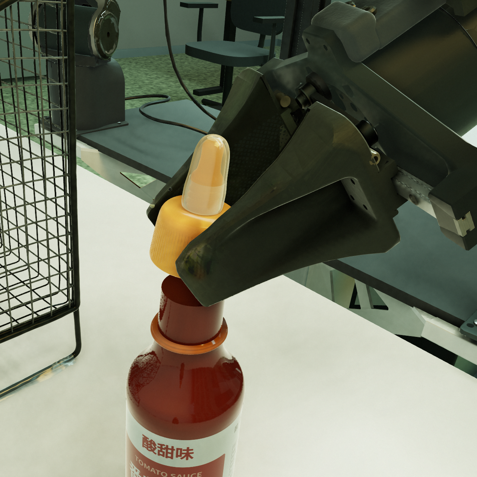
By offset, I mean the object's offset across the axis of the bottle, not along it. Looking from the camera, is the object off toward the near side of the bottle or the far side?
Far side

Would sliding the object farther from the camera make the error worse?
Yes

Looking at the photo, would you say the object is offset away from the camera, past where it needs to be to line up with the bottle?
Yes

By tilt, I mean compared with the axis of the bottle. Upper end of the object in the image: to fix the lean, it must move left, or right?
left

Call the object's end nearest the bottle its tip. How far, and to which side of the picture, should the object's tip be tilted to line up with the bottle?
6° to the right

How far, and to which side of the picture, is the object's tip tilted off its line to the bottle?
6° to the left

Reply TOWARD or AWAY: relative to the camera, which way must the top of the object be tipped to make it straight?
TOWARD

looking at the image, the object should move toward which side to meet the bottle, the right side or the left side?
the right side

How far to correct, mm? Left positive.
-1.7 mm
